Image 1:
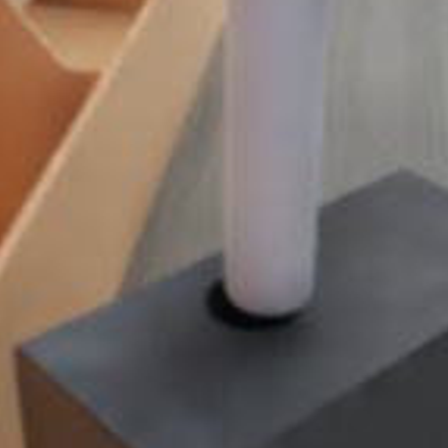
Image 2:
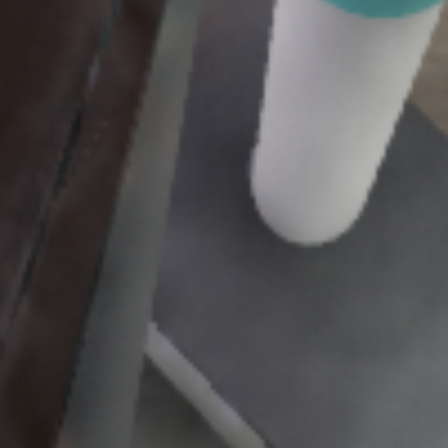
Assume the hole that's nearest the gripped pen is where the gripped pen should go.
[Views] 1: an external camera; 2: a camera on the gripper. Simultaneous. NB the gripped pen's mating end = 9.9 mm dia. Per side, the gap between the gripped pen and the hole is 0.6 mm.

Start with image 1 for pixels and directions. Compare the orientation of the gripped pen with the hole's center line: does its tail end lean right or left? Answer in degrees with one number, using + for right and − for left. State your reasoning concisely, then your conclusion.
Leading end at (268, 294)
30 mm back along its center line: (276, 45)
If it were straight, that would be at (279, 45)
The difference has a component of 3.1 px left
At about 10.17 px/mm, that's 3.1 / 10.17 = 0.3 mm
Its tail end leans asin(0.3 / 30) = 1° that way, so its leading end points right
Answer: -1

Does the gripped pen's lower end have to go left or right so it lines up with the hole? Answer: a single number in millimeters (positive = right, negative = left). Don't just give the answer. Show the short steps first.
Leading end at (268, 294), hole at (253, 300)
Gap along the axis ≈ 1.3 mm
Pushed straight in, it lands at (267, 303)
Its miss has a component of 14.2 px right
Scale that way ≈ 8.73 px/mm
Offset = 14.2 / 8.73 = 1.6 mm
Answer: -1.6

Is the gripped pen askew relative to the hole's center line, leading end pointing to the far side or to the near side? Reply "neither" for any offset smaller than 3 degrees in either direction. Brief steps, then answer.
If it were straight, the gripped pen would be seen about 54° from end-on
It's seen about 55° from end-on
Its tail end leans 55 - 54 = 1° to the far side, so its leading end points to the near side
Answer: neither

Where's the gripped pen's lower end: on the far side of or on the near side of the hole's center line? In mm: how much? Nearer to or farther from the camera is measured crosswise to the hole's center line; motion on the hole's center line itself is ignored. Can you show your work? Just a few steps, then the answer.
Leading end at (268, 294), hole at (253, 300)
Gap along the axis ≈ 1.3 mm
Pushed straight in, it lands at (267, 303)
Its miss has a component of 2.3 px to the near side
Scale that way ≈ 5.16 px/mm
Offset = 2.3 / 5.16 = 0.4 mm
Answer: 0.4 mm to the near side
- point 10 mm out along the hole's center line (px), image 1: (256, 226)
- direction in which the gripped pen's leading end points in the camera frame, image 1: [-0.03, 0.85, 0.53]
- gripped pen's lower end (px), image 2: (309, 185)
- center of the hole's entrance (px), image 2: (313, 168)
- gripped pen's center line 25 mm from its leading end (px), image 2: (325, 125)
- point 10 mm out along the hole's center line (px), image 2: (318, 146)
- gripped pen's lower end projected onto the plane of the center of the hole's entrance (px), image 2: (308, 187)
